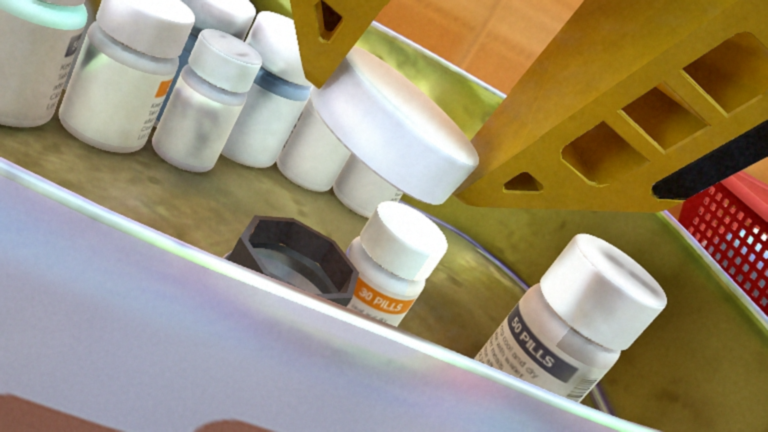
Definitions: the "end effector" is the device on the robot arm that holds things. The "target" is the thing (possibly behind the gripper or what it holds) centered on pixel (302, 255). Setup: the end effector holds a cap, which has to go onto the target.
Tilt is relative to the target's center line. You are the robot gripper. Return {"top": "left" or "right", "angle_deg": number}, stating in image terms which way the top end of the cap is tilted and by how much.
{"top": "right", "angle_deg": 10}
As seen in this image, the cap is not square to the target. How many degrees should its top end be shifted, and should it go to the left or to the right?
10 degrees, to the left
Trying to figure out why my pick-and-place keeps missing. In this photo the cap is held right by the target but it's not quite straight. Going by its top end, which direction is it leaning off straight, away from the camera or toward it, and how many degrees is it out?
Away from the camera, 4°
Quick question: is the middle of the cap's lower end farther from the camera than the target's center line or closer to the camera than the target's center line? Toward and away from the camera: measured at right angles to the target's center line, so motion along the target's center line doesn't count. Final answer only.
Closer
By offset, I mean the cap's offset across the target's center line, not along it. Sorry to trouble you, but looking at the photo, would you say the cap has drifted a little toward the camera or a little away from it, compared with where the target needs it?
toward
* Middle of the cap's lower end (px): (378,145)
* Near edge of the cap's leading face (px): (366,167)
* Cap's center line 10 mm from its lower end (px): (412,105)
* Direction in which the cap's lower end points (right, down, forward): [-0.64, 0.70, 0.32]
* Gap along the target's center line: 29.9 mm
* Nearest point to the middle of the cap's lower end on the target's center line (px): (371,138)
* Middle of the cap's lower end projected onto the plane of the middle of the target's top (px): (308,262)
